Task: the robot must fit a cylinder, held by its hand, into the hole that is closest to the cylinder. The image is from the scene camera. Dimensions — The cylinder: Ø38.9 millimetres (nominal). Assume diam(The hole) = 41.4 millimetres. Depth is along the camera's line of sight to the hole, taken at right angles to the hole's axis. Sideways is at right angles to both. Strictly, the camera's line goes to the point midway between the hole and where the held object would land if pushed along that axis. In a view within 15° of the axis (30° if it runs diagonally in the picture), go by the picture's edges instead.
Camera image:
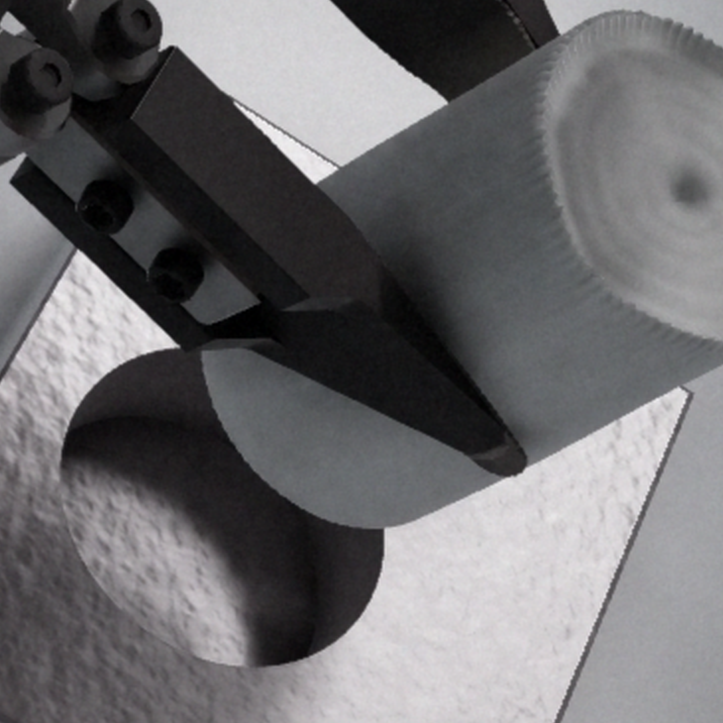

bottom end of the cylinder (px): (331, 374)
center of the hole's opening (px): (225, 503)
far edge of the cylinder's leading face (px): (414, 283)
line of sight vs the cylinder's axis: 41°
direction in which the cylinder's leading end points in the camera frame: [-0.54, 0.36, 0.76]
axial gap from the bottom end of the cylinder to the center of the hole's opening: 18.7 mm
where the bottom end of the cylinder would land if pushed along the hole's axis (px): (267, 442)
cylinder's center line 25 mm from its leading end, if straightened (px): (425, 273)
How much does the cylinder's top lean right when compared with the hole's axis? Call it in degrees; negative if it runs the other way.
+11
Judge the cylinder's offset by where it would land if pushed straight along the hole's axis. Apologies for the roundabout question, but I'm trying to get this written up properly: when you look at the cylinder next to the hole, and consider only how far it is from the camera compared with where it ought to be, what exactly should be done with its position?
Move it closer to the camera
